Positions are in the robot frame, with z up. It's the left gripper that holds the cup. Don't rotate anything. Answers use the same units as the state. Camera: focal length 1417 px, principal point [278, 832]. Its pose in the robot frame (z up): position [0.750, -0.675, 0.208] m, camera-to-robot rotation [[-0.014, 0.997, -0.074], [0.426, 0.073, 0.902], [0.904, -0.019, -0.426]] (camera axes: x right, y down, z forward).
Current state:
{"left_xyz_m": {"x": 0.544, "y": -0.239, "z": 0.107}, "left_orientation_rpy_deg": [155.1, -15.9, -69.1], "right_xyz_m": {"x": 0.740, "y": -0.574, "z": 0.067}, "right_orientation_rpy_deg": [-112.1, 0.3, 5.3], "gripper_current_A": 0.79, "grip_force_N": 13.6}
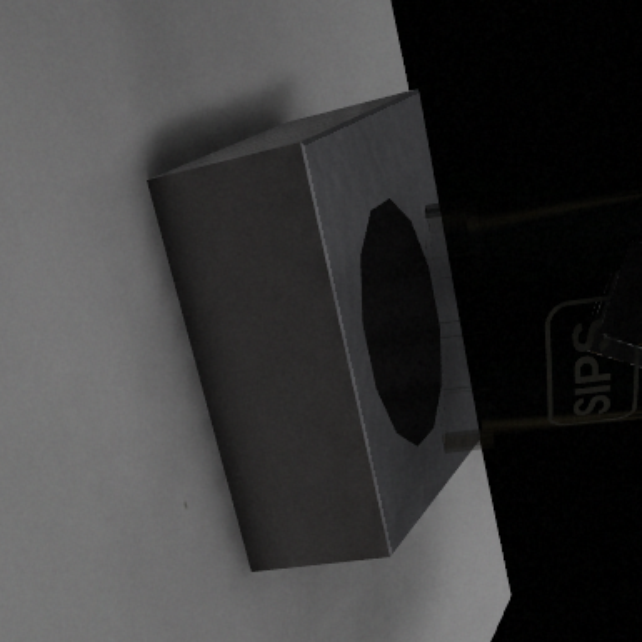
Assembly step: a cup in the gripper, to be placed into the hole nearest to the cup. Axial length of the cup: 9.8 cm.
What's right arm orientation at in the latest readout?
[-112.1, 0.3, 5.3]
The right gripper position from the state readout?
{"x": 0.740, "y": -0.574, "z": 0.067}
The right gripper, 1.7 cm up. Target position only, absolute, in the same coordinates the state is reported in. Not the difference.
{"x": 0.740, "y": -0.574, "z": 0.084}
